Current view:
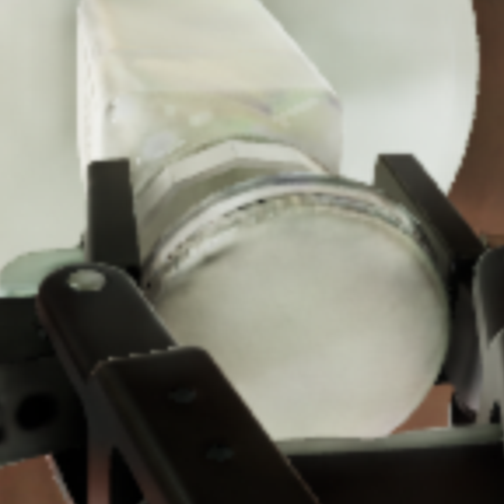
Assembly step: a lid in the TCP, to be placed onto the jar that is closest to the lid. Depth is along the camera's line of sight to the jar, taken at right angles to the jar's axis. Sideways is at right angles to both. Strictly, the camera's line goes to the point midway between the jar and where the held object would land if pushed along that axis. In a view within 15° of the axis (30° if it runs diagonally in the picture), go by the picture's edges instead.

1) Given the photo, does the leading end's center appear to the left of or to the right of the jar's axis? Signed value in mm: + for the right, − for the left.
3.0

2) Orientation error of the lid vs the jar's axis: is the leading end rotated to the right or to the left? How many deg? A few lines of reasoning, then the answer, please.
Leading end at (285, 314)
10 mm back along its center line: (298, 354)
If it were straight, that would be at (302, 353)
The difference has a component of 4.5 px to the left
At about 7.66 px/mm, that's 4.5 / 7.66 = 0.6 mm
Its tail end leans asin(0.6 / 10) = 3° that way, so its leading end points to the right
Answer: 3° right

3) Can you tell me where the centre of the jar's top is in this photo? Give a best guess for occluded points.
(245, 271)

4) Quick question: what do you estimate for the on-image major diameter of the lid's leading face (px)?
318

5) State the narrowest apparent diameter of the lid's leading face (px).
261

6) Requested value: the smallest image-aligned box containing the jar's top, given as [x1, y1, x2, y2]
[122, 157, 363, 372]

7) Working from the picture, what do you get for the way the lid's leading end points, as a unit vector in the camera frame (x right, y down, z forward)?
[0.00, -0.32, 0.95]

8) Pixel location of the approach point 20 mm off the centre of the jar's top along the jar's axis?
(273, 341)

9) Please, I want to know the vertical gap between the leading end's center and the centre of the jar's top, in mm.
17.4

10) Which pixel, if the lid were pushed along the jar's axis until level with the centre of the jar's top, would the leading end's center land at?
(260, 255)
